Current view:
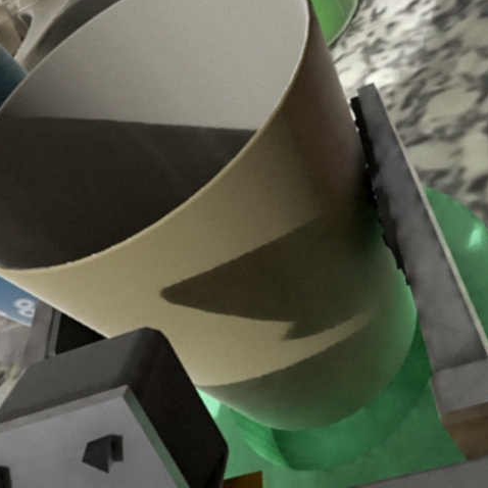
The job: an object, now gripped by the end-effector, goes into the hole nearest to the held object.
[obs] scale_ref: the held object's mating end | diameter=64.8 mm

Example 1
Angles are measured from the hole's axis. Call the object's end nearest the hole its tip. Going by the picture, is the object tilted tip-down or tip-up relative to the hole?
tip-down

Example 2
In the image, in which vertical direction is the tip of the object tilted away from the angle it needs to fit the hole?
Down

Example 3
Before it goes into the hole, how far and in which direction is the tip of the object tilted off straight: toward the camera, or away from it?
7° away from the camera

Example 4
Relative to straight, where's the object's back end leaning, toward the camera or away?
It's leaning toward the camera.

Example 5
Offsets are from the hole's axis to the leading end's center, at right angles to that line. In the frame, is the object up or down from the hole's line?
It's up from the line in the frame.

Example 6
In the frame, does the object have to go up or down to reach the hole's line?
It has to go down in the frame.
